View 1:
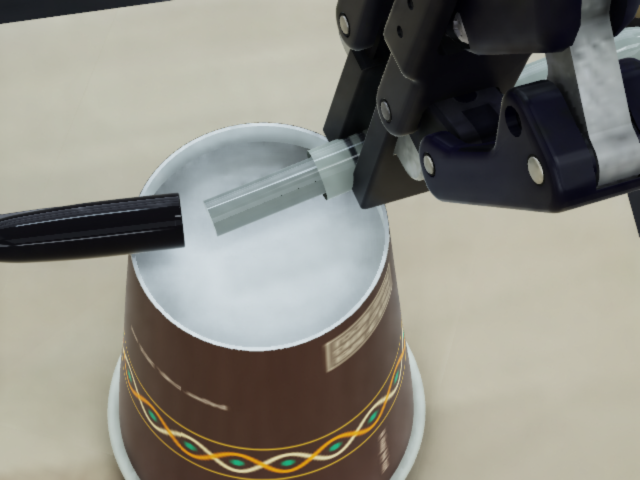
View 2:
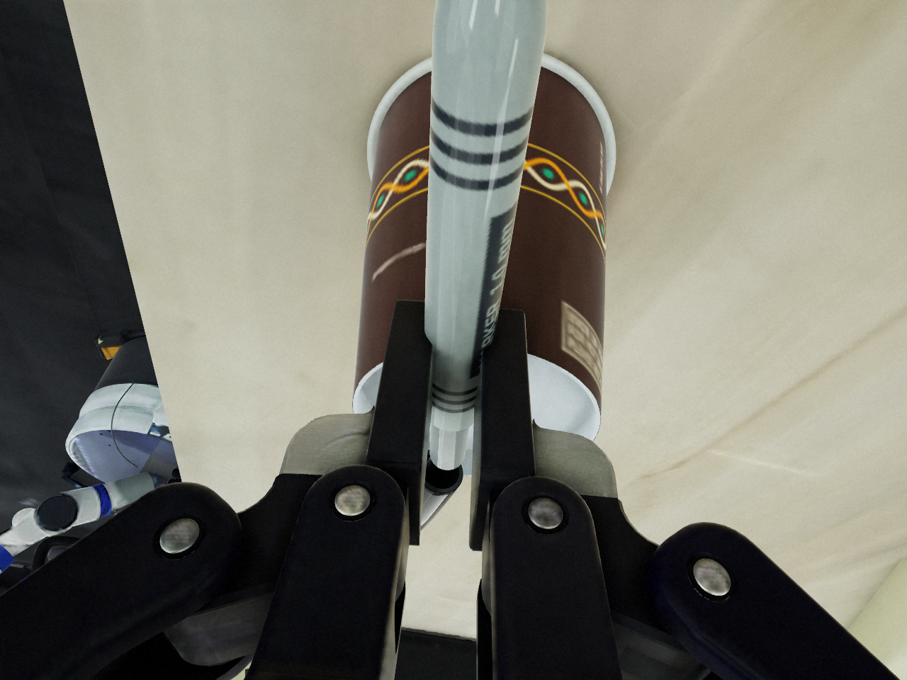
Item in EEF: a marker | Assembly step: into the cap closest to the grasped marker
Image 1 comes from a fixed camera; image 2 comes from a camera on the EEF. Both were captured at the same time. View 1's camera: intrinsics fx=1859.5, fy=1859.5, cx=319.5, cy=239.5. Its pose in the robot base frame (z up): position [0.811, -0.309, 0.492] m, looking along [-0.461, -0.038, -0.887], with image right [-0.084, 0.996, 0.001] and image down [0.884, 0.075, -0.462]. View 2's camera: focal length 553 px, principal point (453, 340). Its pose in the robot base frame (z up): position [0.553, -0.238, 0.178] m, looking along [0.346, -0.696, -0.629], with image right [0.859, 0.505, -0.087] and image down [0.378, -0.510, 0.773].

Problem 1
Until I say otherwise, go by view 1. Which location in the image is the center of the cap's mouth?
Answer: (182, 219)

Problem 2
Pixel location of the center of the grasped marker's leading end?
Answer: (210, 218)

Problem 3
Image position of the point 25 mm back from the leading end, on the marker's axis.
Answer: (309, 178)

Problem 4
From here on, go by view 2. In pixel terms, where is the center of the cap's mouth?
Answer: (440, 469)

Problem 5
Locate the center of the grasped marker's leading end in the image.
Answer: (447, 453)

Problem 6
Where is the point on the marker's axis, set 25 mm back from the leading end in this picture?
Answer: (451, 408)

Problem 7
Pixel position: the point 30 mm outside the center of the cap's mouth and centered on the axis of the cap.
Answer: (479, 413)

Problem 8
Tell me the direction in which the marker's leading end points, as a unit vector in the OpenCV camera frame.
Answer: [-0.05, 0.56, 0.83]

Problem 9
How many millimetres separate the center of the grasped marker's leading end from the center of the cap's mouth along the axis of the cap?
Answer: 6.5 mm

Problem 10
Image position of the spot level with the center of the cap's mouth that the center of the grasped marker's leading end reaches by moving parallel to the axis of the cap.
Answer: (440, 464)

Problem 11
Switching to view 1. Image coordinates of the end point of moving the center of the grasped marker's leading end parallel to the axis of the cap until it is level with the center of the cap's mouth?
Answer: (182, 222)

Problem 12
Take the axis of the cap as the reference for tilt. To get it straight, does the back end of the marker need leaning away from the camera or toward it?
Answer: Toward the camera

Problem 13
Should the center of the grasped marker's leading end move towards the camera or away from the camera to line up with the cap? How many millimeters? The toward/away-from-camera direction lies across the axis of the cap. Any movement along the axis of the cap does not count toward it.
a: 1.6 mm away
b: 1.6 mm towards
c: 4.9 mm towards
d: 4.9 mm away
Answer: b

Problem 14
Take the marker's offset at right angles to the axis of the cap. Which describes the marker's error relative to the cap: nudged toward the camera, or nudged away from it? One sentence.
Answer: It's nudged away from the camera.

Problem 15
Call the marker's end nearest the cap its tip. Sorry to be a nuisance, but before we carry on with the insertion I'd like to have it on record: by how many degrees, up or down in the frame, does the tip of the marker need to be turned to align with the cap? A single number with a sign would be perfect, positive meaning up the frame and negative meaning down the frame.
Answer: +15°

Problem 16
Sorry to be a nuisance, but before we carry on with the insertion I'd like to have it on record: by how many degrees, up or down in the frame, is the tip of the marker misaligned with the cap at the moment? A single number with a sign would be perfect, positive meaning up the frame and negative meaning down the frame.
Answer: -15°

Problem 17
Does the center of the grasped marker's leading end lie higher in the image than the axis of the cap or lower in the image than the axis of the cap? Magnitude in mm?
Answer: 0.5 mm lower

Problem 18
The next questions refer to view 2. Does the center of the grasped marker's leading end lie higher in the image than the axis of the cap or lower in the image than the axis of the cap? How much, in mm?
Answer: 1.6 mm higher

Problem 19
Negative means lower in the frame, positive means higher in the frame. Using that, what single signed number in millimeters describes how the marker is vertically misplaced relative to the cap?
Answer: +1.6 mm
